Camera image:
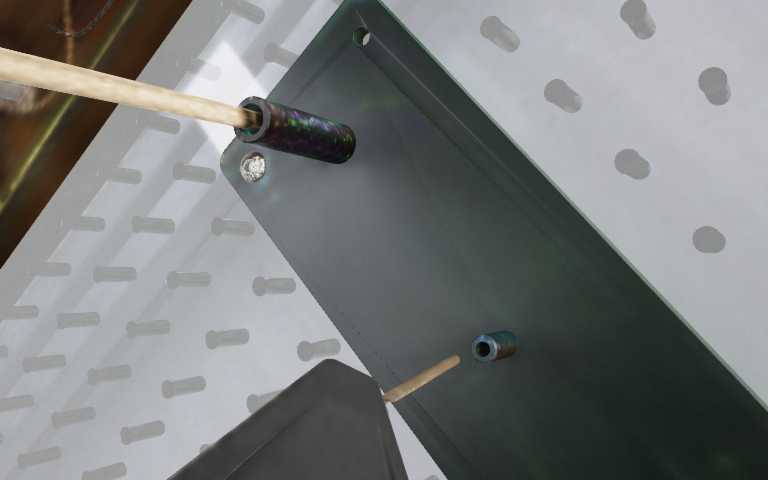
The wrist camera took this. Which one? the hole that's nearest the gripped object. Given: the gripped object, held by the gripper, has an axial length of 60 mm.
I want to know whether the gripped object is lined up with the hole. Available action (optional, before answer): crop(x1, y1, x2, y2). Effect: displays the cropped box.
crop(410, 310, 530, 430)
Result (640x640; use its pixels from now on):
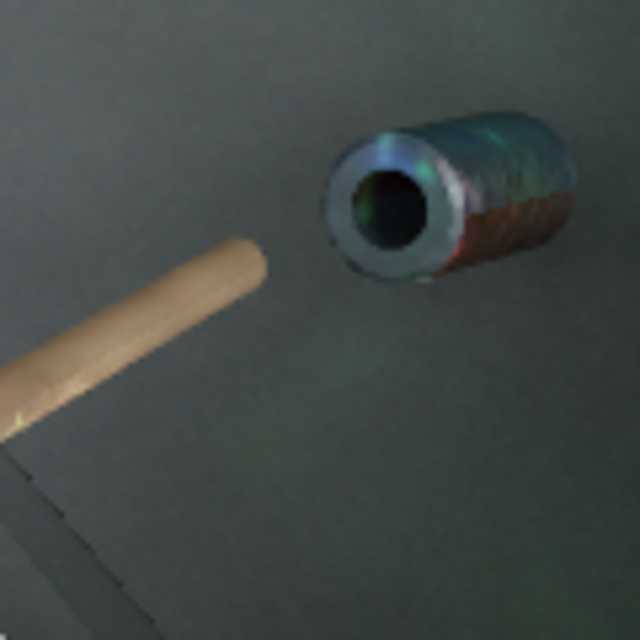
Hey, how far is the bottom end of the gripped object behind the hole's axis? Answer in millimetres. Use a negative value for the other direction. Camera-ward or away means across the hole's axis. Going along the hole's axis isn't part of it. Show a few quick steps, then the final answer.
Leading end at (242, 263), hole at (389, 209)
Gap along the axis ≈ 4.9 mm
Pushed straight in, it lands at (288, 251)
Its miss has a component of 108.5 px away from the viewer
Scale that way ≈ 21.7 px/mm
Offset = 108.5 / 21.7 = 5.0 mm
So: 5.0
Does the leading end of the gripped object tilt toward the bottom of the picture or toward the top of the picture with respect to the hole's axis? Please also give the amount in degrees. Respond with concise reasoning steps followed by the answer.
Leading end at (242, 263)
20 mm back along its center line: (35, 385)
If it were straight, that would be at (27, 316)
The difference has a component of 69.3 px toward the bottom of the picture
At about 27.2 px/mm, that's 69.3 / 27.2 = 2.5 mm
Its tail end leans asin(2.5 / 20) = 7° that way, so its leading end points toward the top of the picture
So: Up, 7°
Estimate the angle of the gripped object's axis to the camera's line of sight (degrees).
27°
